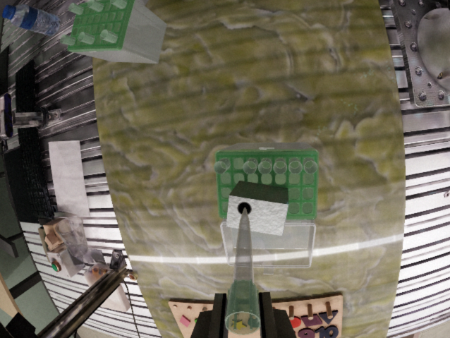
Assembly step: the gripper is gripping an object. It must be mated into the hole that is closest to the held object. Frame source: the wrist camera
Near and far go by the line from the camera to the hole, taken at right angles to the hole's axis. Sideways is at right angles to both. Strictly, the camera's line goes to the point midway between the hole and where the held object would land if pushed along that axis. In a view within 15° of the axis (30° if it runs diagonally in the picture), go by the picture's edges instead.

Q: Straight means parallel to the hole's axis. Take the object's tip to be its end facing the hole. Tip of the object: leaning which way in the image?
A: Left
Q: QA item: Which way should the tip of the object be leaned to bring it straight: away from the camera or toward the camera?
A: The tip should be leaned 5° toward the camera.
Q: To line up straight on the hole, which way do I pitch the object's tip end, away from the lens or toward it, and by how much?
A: Toward the lens, 5°
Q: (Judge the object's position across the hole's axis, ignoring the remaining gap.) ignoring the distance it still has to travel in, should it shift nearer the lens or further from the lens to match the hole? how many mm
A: further from the lens, 2 mm
